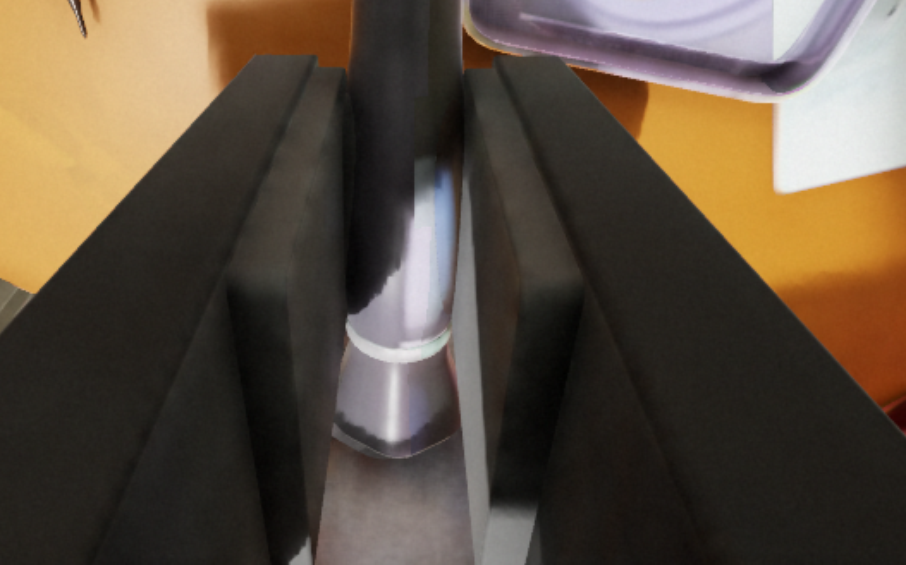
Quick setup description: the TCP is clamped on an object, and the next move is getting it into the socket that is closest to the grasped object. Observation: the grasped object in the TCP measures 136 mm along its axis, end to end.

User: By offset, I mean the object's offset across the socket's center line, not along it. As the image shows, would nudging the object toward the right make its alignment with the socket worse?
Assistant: Yes
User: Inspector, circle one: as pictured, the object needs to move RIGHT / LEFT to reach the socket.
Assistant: Left
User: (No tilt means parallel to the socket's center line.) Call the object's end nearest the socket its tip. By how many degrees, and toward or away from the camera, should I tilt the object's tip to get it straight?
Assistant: 4 degrees, away from the camera.
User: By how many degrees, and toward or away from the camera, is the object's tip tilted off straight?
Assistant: 4 degrees, toward the camera.
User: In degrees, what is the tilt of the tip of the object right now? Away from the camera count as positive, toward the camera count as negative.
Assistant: -4°
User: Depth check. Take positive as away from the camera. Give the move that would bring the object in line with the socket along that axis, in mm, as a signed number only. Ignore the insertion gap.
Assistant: +5.6
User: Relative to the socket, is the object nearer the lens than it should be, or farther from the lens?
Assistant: Nearer
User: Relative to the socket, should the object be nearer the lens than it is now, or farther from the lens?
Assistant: Farther
